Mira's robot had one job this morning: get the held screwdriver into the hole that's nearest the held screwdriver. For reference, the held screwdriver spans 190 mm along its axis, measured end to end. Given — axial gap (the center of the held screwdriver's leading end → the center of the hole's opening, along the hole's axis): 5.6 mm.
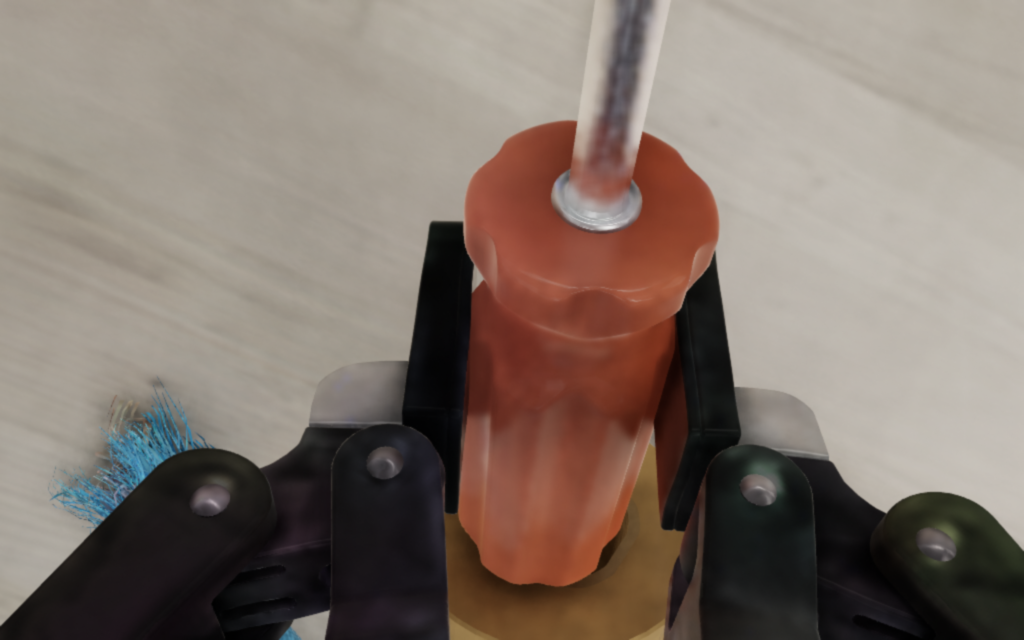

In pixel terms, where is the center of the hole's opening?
(550, 512)
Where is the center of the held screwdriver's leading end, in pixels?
(538, 519)
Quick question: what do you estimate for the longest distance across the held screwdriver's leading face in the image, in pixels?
143 px
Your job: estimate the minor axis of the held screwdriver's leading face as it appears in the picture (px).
130 px
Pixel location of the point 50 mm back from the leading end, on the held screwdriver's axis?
(565, 368)
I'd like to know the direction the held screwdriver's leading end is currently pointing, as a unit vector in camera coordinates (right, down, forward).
[-0.05, 0.60, 0.80]
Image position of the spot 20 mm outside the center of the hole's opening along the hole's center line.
(564, 442)
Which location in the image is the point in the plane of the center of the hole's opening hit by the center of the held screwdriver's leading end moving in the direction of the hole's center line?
(535, 538)
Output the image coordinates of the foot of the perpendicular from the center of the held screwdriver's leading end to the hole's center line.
(554, 493)
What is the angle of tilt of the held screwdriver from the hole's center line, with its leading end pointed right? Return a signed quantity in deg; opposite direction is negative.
0
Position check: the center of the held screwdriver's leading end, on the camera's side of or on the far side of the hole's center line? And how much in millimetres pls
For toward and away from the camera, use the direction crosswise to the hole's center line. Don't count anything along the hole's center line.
Camera's side, 6.8 mm
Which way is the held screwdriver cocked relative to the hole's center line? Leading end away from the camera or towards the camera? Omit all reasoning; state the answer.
Away
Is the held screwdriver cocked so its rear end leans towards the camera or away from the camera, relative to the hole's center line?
Towards
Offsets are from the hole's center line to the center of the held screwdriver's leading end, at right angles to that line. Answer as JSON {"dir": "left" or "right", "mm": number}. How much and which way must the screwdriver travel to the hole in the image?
{"dir": "right", "mm": 1.9}
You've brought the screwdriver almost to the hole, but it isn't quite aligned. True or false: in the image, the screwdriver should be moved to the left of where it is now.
False
